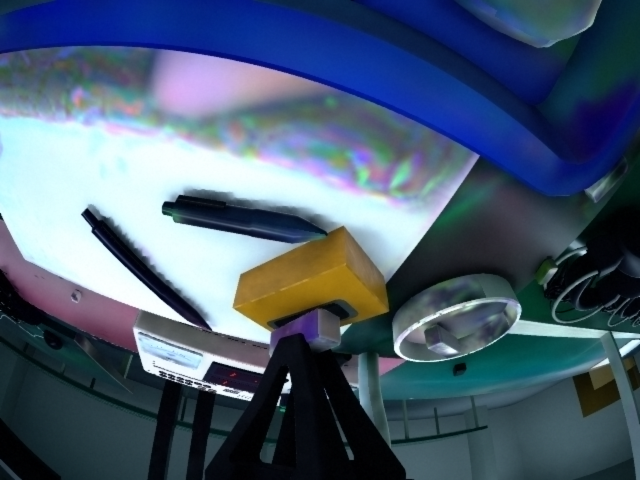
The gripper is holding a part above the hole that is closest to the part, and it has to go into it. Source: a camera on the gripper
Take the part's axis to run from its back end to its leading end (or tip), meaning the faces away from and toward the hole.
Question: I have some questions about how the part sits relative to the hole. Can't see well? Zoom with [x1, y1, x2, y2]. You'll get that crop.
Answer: [240, 250, 410, 420]
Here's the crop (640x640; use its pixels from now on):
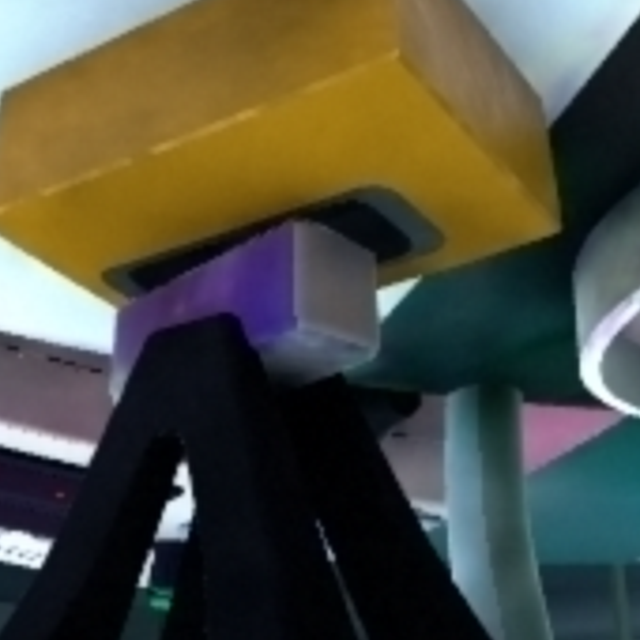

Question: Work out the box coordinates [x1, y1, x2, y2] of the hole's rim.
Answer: [119, 195, 422, 317]

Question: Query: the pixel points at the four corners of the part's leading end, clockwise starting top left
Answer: (112, 301), (298, 205), (377, 242), (189, 329)

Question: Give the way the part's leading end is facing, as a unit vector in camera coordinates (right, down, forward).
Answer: [-0.03, -0.72, 0.69]

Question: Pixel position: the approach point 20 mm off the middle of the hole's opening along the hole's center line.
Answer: (260, 401)

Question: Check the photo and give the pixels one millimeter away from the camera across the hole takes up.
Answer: 3.5

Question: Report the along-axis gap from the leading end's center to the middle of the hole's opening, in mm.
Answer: 2.3 mm

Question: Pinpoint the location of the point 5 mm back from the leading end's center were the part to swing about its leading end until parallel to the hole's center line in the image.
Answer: (236, 308)

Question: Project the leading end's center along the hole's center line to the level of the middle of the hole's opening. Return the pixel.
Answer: (238, 260)

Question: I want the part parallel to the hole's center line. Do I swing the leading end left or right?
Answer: right

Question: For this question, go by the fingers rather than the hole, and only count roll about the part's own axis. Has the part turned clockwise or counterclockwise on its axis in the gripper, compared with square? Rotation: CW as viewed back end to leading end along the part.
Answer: counterclockwise

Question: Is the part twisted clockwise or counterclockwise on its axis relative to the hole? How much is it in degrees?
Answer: counterclockwise, 11°

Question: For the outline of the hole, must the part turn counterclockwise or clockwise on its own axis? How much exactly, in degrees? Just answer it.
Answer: clockwise, 11°
